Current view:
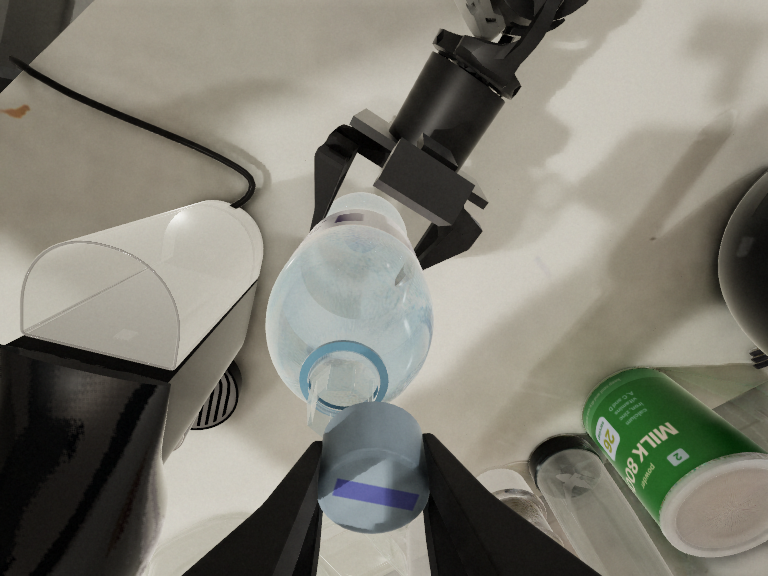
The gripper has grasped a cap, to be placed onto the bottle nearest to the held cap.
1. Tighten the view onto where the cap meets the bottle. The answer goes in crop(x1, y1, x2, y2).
crop(260, 300, 480, 520)
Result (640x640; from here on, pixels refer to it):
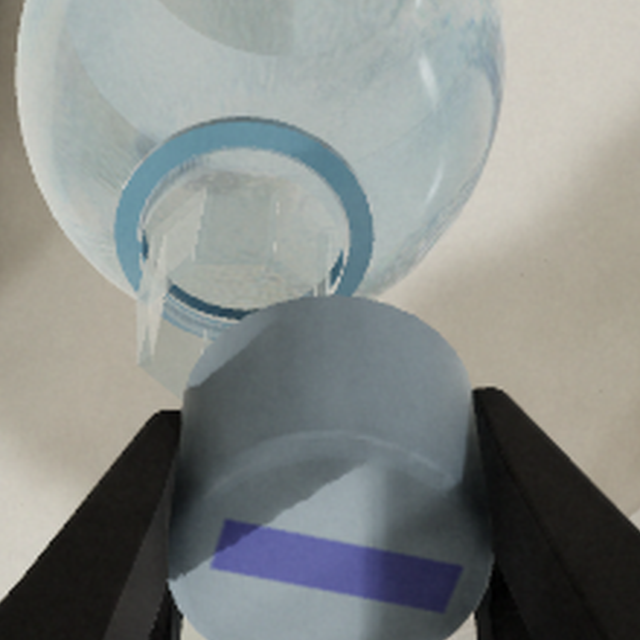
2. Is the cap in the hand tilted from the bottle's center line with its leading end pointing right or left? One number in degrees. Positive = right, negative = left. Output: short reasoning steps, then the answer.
Leading end at (328, 416)
10 mm back along its center line: (329, 499)
If it were straight, that would be at (329, 498)
The difference has a component of 0.8 px right
At about 11.23 px/mm, that's 0.8 / 11.23 = 0.1 mm
Its tail end leans asin(0.1 / 10) = 1° that way, so its leading end points left
Answer: -1
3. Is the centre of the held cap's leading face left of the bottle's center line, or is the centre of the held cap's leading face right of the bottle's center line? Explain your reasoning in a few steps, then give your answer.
Leading end at (328, 416), bottle at (232, 335)
Gap along the axis ≈ 15.2 mm
Pushed straight on, it lands at (328, 316)
Its miss has a component of 94.4 px right
Scale that way ≈ 9.04 px/mm
Offset = 94.4 / 9.04 = 10.4 mm
Answer: Right
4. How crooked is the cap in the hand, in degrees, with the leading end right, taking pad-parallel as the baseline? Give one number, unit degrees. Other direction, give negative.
0
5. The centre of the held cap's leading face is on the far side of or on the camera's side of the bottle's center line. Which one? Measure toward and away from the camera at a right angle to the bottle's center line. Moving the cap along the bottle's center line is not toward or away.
Camera's side
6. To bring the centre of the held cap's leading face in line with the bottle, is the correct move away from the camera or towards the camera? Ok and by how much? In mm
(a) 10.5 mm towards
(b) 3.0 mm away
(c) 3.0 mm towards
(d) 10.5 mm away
b
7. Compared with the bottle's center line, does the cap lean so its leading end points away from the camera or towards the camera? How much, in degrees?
1 degree towards
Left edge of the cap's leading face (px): (181, 411)
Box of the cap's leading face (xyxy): [182, 295, 473, 526]
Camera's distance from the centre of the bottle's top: 12.9 cm
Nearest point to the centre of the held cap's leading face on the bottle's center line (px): (220, 436)
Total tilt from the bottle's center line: 1 degree
